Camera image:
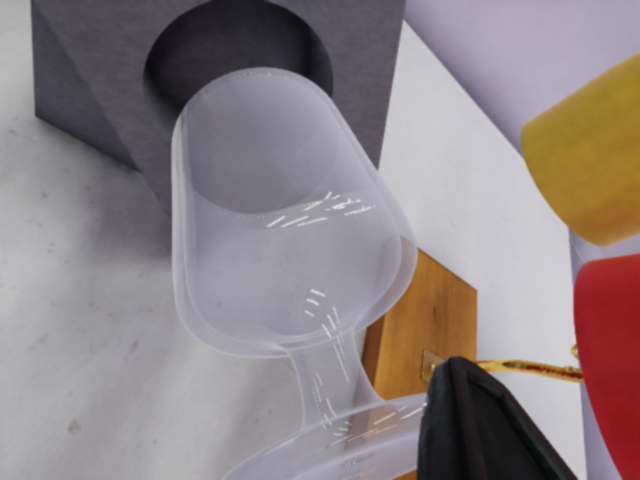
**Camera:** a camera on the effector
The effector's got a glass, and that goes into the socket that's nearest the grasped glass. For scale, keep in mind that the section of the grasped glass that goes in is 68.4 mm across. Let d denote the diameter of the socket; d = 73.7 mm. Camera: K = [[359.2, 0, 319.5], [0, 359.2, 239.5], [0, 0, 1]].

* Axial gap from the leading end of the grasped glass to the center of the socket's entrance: 17.8 mm
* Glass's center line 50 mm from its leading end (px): [290, 242]
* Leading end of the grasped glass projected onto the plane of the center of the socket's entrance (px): [254, 126]
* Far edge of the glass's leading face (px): [280, 213]
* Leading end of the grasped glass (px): [263, 154]
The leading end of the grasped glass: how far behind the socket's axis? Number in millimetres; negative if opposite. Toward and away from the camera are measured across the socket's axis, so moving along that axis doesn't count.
12.9
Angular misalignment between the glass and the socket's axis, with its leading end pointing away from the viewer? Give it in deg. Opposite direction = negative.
9
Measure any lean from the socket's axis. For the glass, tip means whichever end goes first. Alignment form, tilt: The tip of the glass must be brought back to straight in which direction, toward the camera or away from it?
The tip must be brought back 9° toward the camera.
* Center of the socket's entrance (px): [245, 100]
